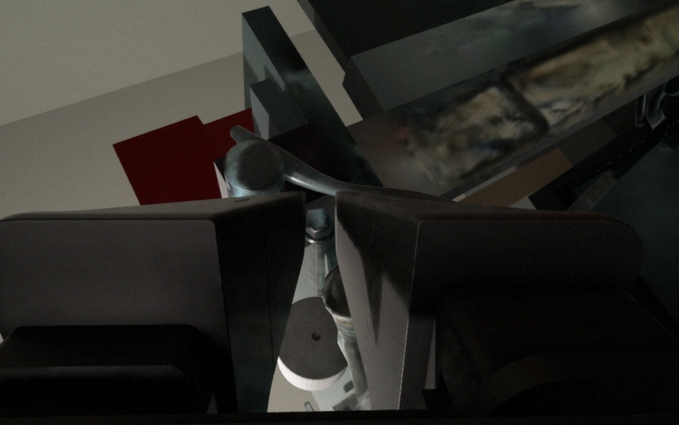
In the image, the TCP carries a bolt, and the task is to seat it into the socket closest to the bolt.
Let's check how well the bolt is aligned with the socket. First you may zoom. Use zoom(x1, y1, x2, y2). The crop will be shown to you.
zoom(270, 230, 400, 360)
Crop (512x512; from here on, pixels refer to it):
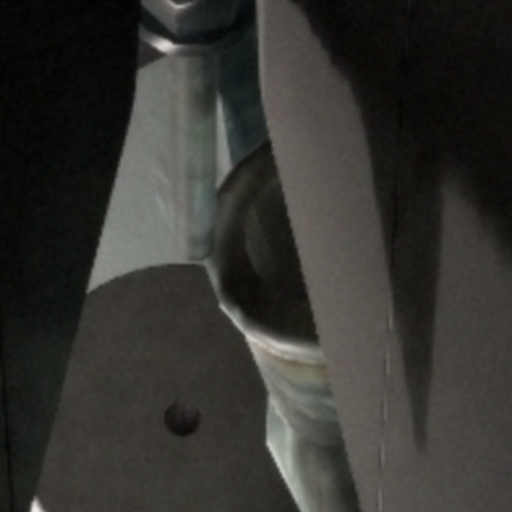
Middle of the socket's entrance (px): (182, 418)
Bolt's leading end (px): (195, 244)
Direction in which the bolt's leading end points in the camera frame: [-0.04, 0.52, 0.86]
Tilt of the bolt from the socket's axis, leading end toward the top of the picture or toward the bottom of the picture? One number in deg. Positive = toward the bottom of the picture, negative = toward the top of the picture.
0
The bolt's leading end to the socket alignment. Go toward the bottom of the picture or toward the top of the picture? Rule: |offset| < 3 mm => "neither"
neither
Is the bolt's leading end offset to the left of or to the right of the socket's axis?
Left
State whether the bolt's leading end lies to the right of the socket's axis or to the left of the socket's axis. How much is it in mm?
1.7 mm left
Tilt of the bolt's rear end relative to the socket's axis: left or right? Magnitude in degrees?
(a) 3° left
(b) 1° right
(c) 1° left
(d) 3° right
a
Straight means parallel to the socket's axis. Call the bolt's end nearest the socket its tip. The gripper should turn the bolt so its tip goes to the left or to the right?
So the tip goes to the left.
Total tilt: 3°
